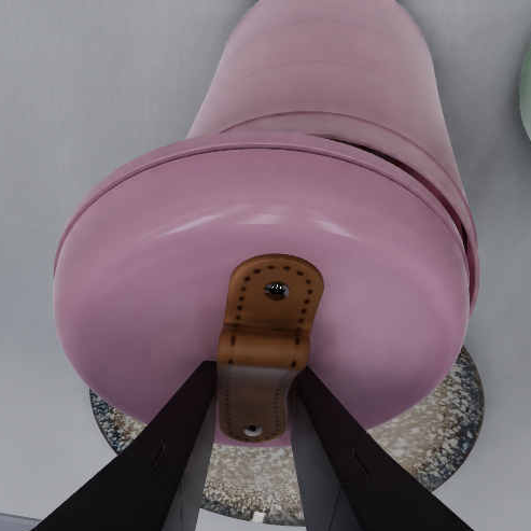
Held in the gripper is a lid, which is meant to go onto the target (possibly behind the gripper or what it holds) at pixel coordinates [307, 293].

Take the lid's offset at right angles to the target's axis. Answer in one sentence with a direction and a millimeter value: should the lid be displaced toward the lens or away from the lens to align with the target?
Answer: It should be displaced 7.0 mm away from the lens.

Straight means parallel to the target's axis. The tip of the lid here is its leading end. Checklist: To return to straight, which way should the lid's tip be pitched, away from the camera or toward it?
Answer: The tip should be pitched 11° away from the camera.

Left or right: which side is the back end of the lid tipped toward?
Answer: Right

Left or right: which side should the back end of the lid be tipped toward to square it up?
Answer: Left

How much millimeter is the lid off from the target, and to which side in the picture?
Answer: 12.4 mm to the left
